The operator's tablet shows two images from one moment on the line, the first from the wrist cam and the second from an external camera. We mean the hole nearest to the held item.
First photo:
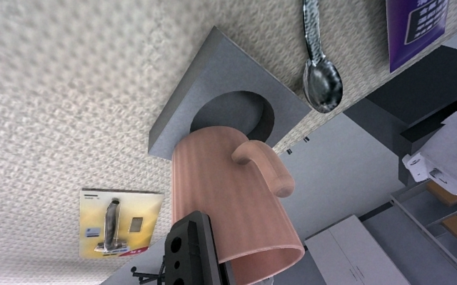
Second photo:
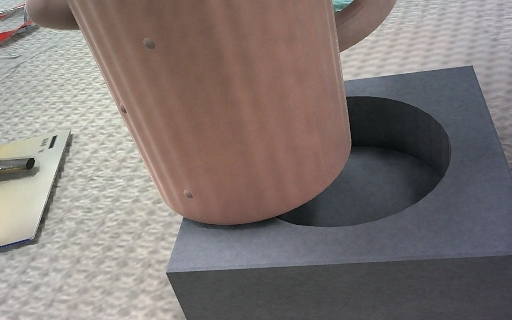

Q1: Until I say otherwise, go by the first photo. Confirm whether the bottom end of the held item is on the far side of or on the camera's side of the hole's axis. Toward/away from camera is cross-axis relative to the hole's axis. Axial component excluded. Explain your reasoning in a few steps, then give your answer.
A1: The first photo: leading end at [212, 156], hole at [233, 131]
The second photo: leading end at [252, 158], hole at [339, 152]
Let g be the gap along the axis, d the offset away from the first photo's camera, and s the offset to the right in the first photo
s ≈ -25.7 mm
In the first photo it looks 13.2 mm out along the axis: 0.67 g + 0.74 d + 0.08 s = 13.2
In the second photo it looks 3.0 mm out along the axis: 0.8 g - 0.43 d - 0.41 s = 3.0
Solving: g = 1.1 mm, d = 19.6 mm
Answer: Far side
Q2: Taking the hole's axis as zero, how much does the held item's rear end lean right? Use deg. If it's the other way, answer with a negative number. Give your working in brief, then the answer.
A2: Leading end at [212, 156]
50 mm back along its center line: [224, 203]
If it were straight, that would be at [225, 202]
The difference has a component of 1.7 px left
At about 1.32 px/mm, that's 1.7 / 1.32 = 1.3 mm
Its rear end leans asin(1.3 / 50) = 1° that way, so its leading end points right
Answer: -1
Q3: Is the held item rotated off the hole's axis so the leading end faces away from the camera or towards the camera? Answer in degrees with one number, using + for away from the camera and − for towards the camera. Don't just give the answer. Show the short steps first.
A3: If it were straight, the held item would be seen about 47° from end-on
It's seen about 48° from end-on
Its rear end leans 48 - 47 = 1° away from the camera, so its leading end points towards the camera
Answer: -1
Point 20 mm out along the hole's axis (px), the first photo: [240, 146]
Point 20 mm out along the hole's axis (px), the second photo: [332, 106]
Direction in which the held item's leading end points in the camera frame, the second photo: [0.23, 0.79, 0.57]
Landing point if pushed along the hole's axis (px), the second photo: [253, 160]
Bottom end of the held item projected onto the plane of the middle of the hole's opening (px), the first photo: [212, 155]
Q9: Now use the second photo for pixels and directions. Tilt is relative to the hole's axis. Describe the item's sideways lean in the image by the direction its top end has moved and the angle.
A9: Left, 2°
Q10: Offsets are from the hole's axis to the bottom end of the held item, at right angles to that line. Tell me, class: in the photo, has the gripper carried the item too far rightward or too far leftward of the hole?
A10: It has carried it too far leftward.
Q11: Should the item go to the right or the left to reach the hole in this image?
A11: The right
